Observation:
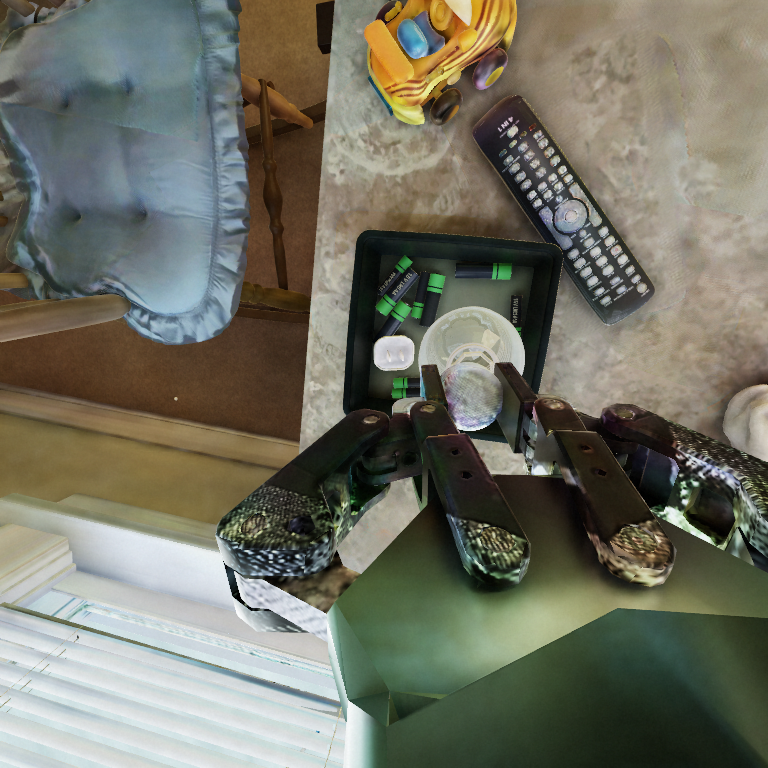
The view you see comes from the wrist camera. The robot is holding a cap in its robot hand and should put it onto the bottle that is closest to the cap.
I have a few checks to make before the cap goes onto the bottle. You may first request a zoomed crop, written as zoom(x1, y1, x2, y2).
zoom(400, 330, 520, 450)
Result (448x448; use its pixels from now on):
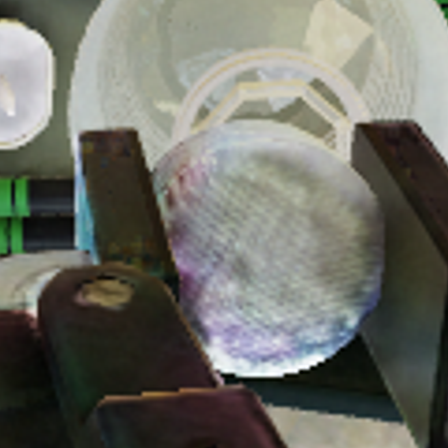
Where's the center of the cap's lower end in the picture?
(246, 237)
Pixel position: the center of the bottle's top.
(274, 162)
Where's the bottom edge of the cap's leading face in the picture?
(241, 351)
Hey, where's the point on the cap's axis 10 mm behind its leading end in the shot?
(264, 260)
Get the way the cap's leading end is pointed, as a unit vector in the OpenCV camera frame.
[0.02, -0.22, 0.97]
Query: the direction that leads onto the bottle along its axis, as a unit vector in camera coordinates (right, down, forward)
[0.18, -0.19, 0.96]
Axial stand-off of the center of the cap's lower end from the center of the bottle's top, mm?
Hard to tell from nearly end-on: roughly 17 to 38 mm. A side view would help.
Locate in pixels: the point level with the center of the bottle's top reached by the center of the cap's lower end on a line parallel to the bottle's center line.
(241, 184)
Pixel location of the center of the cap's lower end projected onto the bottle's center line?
(286, 212)
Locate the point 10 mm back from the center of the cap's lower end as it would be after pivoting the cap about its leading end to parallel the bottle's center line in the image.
(248, 257)
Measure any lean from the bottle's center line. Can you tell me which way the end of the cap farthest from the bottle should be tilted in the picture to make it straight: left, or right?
Left
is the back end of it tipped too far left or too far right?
right
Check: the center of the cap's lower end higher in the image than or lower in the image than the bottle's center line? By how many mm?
lower, 3 mm
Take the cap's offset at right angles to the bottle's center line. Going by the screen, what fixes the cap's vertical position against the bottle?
Bring it higher
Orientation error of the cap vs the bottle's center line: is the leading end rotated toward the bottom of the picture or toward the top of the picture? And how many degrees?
up, 1.6°
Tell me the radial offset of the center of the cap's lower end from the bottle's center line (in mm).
5 mm
